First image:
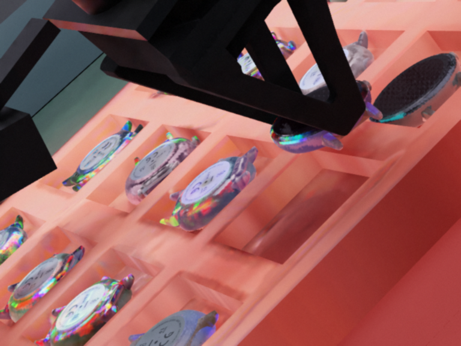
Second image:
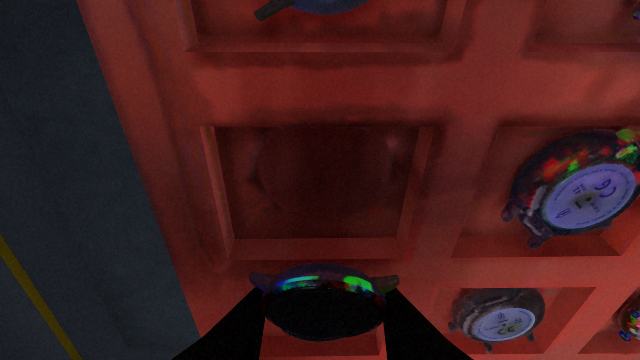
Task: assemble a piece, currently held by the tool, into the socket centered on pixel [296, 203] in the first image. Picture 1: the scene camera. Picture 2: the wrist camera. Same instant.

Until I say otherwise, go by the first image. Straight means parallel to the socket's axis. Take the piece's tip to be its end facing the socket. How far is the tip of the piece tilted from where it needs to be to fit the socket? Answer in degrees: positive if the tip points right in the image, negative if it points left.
-10.1°
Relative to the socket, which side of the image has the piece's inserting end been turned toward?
Left
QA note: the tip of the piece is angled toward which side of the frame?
Left
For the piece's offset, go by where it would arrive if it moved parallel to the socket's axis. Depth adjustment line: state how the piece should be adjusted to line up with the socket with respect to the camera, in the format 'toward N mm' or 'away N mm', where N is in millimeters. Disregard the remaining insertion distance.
toward 11 mm
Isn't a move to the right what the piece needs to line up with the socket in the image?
No
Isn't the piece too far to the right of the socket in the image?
Yes
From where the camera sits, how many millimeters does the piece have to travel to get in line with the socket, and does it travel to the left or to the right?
28 mm, to the left
